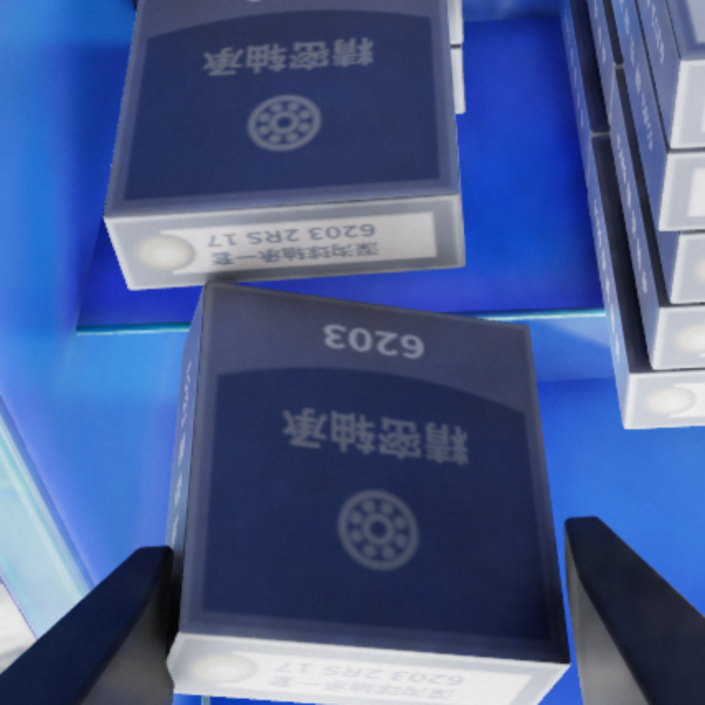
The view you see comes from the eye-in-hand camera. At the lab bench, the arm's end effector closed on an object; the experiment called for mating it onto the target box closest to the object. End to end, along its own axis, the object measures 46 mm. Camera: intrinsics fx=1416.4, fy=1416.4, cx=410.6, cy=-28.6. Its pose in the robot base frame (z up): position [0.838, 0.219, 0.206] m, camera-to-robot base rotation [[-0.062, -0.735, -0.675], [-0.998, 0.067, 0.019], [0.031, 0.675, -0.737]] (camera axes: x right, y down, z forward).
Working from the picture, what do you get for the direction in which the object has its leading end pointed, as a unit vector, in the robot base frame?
[-0.01, 0.01, -1.00]
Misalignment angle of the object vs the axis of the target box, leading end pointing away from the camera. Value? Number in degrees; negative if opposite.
1
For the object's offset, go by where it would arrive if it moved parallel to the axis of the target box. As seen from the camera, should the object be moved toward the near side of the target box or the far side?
far
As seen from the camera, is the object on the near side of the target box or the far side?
near
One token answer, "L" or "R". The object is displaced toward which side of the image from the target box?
R
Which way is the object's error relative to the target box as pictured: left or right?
Right
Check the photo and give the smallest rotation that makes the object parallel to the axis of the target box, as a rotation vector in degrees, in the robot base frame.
[-1, -1, 0]
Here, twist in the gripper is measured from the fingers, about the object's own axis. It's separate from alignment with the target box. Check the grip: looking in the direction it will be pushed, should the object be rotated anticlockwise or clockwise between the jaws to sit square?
It should be rotated anticlockwise between the jaws.
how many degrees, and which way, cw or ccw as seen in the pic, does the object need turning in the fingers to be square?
20° ccw
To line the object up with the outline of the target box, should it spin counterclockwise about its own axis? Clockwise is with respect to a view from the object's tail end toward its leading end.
Yes
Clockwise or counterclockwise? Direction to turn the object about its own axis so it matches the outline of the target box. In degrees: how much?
20° counterclockwise
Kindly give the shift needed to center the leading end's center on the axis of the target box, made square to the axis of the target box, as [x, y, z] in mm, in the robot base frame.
[-1.5, 5.1, 0.0]
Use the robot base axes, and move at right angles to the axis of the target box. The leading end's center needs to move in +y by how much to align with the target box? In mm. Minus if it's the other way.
5.1
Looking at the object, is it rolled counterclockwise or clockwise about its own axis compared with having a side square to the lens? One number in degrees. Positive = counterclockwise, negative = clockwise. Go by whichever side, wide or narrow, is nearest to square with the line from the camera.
-16
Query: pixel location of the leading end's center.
[356, 335]
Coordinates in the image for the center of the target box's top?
[325, 91]
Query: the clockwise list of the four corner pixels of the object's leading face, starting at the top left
[205, 277], [531, 323], [493, 386], [182, 346]
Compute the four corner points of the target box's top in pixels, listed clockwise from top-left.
[176, 66], [463, 47], [467, 116], [194, 134]
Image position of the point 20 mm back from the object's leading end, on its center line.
[358, 470]
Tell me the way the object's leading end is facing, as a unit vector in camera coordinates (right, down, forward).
[-0.04, -0.66, 0.75]
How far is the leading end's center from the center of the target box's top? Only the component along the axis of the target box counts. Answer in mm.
47.0 mm
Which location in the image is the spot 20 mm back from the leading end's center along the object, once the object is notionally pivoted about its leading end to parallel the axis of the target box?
[357, 471]
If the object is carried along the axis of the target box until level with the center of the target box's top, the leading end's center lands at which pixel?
[356, 83]
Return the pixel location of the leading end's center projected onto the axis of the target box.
[320, 343]
